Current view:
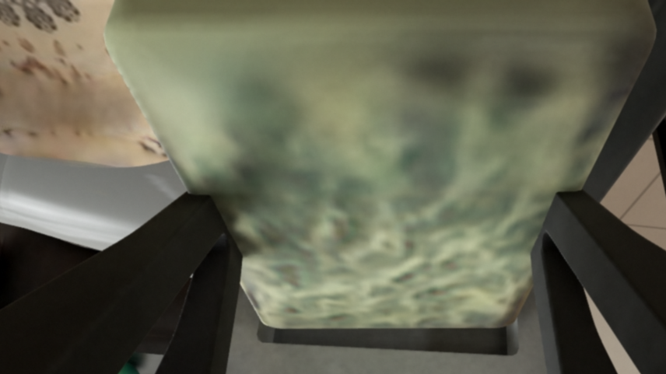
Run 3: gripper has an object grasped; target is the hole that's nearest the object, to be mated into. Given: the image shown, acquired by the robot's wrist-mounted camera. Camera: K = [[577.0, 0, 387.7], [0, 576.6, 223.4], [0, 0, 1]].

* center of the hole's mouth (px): [388, 310]
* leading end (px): [388, 297]
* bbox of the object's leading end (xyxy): [270, 266, 506, 330]
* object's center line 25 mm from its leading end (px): [387, 260]
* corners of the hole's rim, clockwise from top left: [269, 268], [515, 279], [519, 356], [255, 342]
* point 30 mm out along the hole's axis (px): [385, 264]
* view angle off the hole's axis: 22°
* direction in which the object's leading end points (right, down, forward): [0.01, 0.50, 0.87]
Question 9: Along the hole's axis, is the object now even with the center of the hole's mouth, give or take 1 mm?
yes
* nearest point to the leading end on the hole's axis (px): [388, 309]
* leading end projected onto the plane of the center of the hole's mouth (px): [388, 298]
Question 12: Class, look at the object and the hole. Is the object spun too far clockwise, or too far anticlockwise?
anticlockwise
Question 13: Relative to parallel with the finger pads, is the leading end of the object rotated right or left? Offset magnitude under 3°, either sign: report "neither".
neither
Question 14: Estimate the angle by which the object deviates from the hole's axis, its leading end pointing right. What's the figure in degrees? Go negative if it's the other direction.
-1
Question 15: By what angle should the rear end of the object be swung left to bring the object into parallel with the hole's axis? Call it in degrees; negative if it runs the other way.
1
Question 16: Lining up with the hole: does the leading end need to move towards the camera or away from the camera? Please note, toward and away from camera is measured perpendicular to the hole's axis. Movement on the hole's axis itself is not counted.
towards
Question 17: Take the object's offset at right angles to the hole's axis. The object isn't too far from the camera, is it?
Yes, it is.
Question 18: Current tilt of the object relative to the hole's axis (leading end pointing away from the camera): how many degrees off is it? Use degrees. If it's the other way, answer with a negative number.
1
